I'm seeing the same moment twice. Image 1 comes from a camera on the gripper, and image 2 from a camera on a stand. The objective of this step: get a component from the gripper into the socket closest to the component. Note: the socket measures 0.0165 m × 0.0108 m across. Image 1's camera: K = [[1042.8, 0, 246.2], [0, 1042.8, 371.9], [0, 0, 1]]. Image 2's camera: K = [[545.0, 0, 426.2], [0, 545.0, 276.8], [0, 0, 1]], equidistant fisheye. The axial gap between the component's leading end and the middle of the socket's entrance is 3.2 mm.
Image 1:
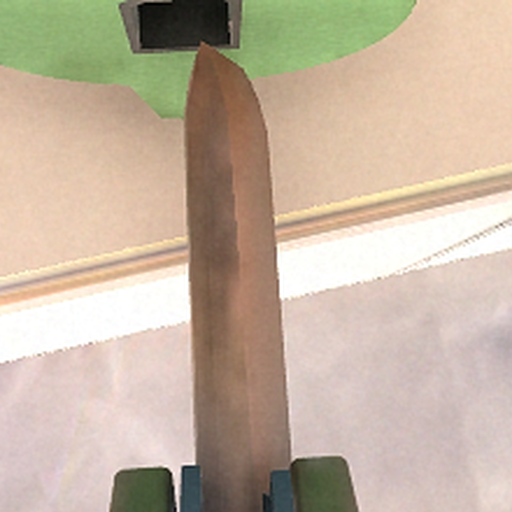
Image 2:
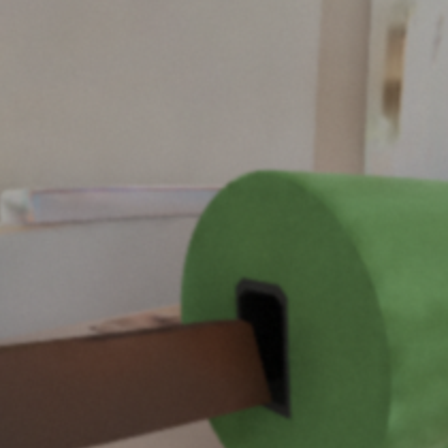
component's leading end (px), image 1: (221, 54)
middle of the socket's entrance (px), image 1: (183, 25)
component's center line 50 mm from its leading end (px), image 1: (245, 499)
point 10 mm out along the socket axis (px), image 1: (188, 115)
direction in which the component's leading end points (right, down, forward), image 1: [-0.05, -1.00, 0.02]
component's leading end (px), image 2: (260, 360)
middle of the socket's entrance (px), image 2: (261, 346)
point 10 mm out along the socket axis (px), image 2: (204, 359)
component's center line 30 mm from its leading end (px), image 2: (54, 398)
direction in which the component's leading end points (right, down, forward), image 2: [0.60, -0.06, 0.80]
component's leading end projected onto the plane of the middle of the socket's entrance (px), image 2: (278, 355)
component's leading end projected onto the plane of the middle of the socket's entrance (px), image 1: (220, 25)
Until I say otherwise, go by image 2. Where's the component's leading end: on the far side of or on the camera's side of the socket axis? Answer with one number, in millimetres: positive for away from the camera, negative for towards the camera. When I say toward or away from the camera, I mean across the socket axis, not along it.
-3.7
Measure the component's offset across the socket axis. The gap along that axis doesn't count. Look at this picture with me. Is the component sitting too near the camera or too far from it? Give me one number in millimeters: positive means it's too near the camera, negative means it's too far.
+3.7 mm
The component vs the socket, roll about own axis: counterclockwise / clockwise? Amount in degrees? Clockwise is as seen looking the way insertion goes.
counterclockwise, 24.6°
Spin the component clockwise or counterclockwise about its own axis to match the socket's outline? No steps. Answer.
clockwise
